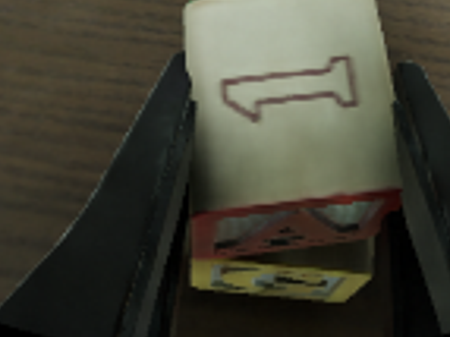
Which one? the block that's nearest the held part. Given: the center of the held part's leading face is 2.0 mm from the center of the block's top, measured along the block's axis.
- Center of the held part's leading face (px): [275, 153]
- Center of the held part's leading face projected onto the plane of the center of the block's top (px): [274, 157]
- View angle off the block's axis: 17°
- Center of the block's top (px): [291, 168]

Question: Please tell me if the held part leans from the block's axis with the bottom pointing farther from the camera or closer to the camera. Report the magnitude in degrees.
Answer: 1° closer

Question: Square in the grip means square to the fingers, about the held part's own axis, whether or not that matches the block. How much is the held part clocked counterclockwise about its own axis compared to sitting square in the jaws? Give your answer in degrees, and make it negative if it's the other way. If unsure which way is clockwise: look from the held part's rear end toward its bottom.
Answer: 9

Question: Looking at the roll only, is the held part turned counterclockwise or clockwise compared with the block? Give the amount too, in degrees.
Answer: 12° counterclockwise
